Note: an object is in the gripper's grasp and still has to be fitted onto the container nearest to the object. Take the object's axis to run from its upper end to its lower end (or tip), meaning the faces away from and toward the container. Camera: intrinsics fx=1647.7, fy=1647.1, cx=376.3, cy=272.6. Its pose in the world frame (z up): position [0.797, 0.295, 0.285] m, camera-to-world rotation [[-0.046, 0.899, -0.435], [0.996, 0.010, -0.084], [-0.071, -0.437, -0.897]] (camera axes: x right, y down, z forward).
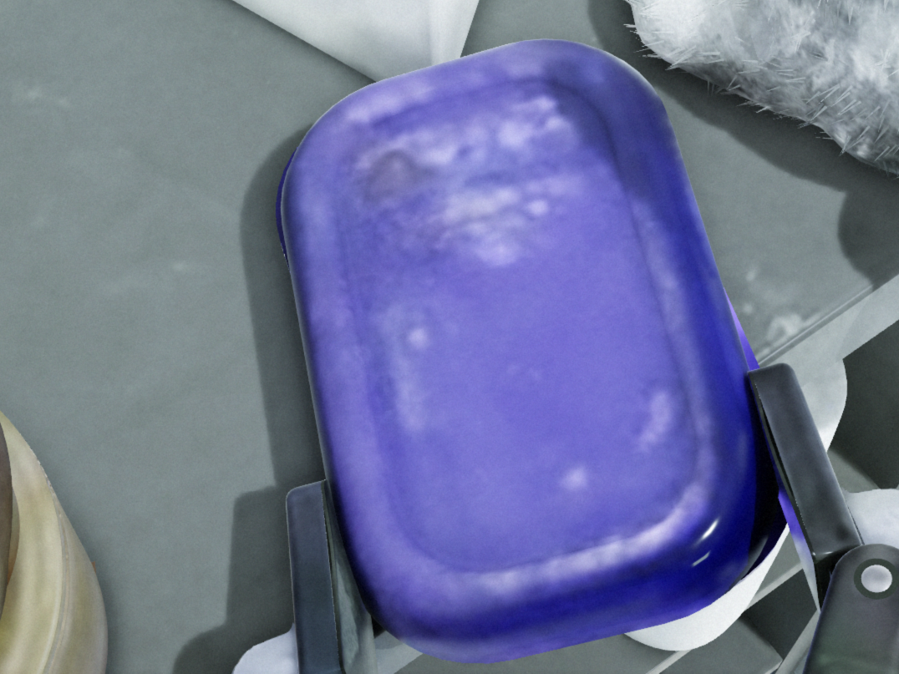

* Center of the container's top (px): [522, 328]
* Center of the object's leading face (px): [512, 332]
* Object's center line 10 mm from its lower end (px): [502, 308]
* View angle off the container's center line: 24 degrees
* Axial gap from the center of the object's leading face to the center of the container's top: 7.7 mm
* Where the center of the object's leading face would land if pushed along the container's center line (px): [512, 350]
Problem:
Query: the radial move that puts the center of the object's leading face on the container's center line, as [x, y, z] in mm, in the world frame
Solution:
[-4.3, 1.7, 0.0]
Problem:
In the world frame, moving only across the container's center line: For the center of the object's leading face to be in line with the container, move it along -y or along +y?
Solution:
+y
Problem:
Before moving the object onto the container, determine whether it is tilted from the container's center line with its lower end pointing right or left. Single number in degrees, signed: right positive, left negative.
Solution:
+10
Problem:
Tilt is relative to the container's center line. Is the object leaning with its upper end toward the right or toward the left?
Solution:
Its upper end is leaning toward the left.
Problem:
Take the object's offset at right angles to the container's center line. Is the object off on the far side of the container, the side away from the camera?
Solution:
No
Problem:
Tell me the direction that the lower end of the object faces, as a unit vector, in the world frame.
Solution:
[0.00, 0.17, -0.99]
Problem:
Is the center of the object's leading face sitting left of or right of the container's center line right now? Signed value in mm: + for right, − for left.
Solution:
-1.7
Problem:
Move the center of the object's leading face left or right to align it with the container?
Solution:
Right
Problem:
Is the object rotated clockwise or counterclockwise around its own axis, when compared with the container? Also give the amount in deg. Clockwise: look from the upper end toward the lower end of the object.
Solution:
Clockwise, 6 degrees
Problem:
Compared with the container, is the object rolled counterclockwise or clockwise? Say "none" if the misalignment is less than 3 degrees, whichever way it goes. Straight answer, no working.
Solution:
Clockwise
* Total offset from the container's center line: 4.6 mm
